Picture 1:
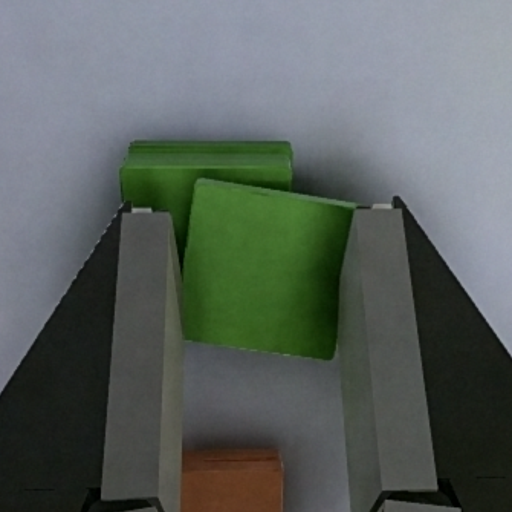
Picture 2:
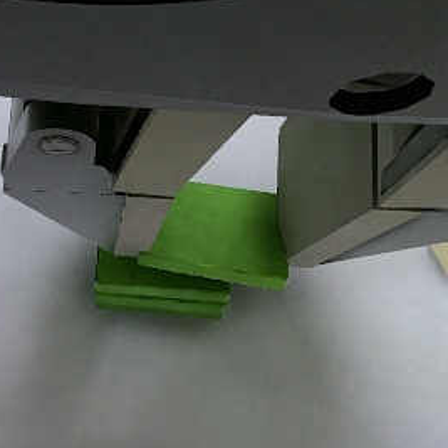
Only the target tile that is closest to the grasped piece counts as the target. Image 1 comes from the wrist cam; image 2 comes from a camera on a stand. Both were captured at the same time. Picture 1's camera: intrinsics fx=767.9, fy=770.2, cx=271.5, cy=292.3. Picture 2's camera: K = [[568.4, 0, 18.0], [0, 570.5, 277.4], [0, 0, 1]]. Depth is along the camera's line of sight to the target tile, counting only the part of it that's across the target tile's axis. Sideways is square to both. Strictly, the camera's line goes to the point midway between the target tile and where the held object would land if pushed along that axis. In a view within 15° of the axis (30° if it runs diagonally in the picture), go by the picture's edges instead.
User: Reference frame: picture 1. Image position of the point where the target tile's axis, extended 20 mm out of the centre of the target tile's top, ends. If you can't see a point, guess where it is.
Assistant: (203, 313)
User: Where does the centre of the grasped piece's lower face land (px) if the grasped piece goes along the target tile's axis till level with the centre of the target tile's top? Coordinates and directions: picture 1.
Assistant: (266, 255)
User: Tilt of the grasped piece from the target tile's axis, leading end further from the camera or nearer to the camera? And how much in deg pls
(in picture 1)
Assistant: Further, 6.4°
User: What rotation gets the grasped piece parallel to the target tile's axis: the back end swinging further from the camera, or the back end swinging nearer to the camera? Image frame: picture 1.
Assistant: Further
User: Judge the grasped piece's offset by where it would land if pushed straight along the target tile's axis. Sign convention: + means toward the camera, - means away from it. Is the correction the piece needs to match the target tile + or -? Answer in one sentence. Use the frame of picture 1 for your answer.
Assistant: The correction is +.
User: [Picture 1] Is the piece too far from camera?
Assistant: Yes
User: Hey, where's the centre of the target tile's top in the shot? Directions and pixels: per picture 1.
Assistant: (207, 243)
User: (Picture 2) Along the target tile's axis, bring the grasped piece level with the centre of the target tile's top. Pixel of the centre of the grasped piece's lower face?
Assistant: (208, 250)
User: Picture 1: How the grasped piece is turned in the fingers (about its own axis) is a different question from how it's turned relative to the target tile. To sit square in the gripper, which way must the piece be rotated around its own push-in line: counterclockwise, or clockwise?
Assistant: It must be rotated counterclockwise, by 10.2 degrees.
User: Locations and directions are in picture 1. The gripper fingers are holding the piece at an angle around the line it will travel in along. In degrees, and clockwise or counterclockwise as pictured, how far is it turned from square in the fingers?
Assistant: 10.2 degrees, clockwise
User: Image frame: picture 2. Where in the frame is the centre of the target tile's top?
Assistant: (161, 239)
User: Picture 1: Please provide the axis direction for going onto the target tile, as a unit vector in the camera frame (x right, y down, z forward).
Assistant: [-0.04, -0.52, 0.85]
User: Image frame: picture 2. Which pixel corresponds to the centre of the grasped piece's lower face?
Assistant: (213, 234)
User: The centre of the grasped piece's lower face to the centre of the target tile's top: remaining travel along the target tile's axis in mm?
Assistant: 4.7 mm
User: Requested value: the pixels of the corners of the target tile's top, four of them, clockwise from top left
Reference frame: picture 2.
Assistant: (101, 193), (222, 200), (232, 294), (94, 283)
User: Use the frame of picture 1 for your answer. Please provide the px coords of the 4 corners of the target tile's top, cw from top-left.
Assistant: (117, 165), (292, 165), (287, 312), (131, 313)
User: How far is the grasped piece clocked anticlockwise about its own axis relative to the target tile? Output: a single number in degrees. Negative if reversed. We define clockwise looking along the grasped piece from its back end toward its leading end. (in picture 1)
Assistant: -9.5
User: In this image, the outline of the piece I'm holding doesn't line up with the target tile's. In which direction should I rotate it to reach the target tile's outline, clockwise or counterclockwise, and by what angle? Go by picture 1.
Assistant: Counterclockwise, 9.5°.
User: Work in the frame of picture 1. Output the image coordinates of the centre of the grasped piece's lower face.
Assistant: (267, 269)
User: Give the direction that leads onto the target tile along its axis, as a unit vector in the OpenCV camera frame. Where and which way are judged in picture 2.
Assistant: [0.05, 0.64, 0.77]
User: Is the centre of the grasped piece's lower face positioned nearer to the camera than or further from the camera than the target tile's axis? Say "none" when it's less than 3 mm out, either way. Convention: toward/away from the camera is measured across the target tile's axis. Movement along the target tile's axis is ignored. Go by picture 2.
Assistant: none
